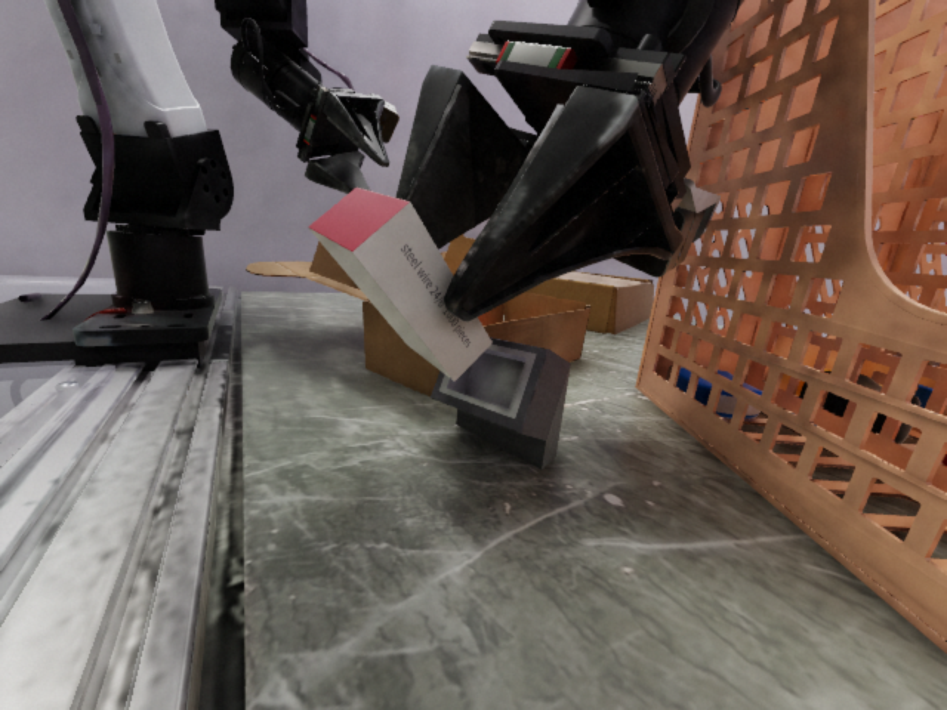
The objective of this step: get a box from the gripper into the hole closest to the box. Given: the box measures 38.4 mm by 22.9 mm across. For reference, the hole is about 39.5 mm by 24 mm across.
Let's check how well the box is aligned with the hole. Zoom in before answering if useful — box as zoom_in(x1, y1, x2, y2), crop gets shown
zoom_in(190, 160, 570, 540)
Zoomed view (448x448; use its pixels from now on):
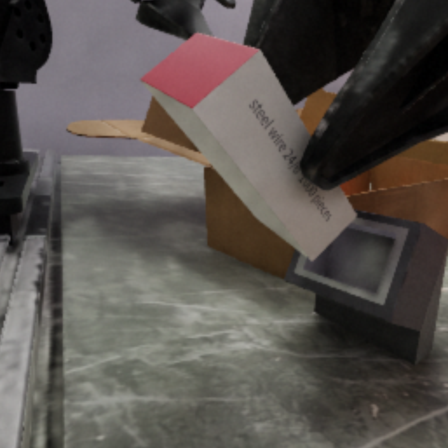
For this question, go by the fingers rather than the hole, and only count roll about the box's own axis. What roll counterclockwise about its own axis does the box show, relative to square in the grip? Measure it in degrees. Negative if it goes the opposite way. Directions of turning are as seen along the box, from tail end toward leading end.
1.4
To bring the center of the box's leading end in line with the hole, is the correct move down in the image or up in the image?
Down
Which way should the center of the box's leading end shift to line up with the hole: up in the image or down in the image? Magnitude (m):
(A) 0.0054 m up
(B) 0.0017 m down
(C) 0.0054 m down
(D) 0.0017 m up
C
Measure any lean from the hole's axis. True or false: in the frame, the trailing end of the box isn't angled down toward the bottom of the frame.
True
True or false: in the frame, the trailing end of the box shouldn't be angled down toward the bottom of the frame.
False
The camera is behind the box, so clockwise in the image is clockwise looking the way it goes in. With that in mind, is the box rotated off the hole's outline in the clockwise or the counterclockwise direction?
It's rotated off in the clockwise direction.
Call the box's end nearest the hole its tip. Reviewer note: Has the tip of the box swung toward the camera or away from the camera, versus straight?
The tip has swung 2.2° away from the camera.
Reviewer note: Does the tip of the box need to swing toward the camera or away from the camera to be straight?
The tip needs to swing 2.2° toward the camera.
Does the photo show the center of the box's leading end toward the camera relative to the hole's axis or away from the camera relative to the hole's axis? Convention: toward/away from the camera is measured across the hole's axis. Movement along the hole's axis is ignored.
Away
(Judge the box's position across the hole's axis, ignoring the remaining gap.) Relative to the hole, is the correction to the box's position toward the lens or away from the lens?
Toward the lens
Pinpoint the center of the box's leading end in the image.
(304, 217)
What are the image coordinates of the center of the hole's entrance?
(346, 252)
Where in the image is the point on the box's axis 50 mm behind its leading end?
(230, 115)
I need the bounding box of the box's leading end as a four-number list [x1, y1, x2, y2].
[256, 179, 357, 262]
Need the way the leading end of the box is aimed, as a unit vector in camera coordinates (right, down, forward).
[0.39, 0.59, 0.71]
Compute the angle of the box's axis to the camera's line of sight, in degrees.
48.4°
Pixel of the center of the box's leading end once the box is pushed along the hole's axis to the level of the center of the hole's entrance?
(337, 233)
